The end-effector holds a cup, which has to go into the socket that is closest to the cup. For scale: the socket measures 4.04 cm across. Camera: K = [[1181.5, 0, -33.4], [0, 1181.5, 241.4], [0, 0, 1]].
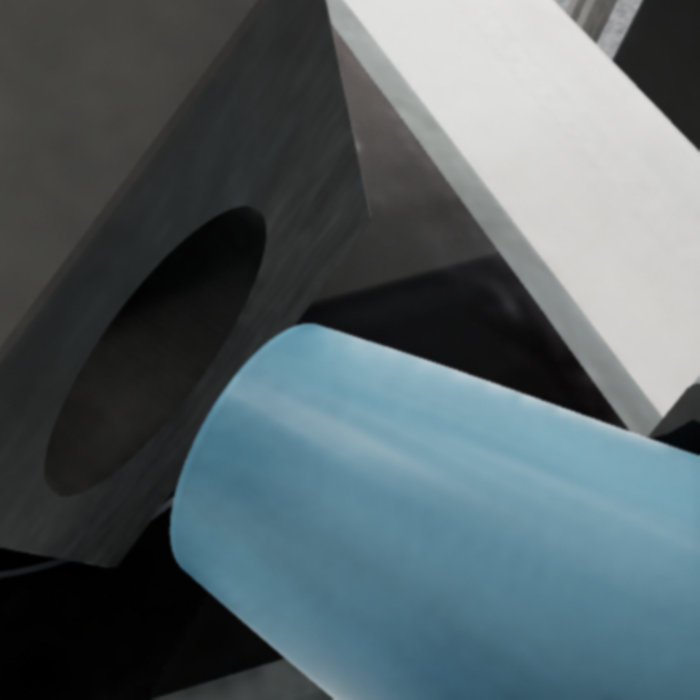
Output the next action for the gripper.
Swing the cup's tail end 6° down in the image and 11° away from the camera, pivoting on its leading end. Move the cup 2.3 mm up in the image and 4.0 mm toward the camera. Then guide it straight in.
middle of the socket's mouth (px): (160, 355)
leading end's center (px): (256, 449)
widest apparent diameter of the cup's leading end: 281 px
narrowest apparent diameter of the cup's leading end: 113 px
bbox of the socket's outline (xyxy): [44, 206, 266, 496]
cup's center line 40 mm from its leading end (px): (619, 655)
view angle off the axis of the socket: 73°
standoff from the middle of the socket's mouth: 14.3 mm
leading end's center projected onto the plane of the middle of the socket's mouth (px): (157, 377)
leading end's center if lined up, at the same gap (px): (262, 428)
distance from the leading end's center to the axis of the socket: 4.6 mm
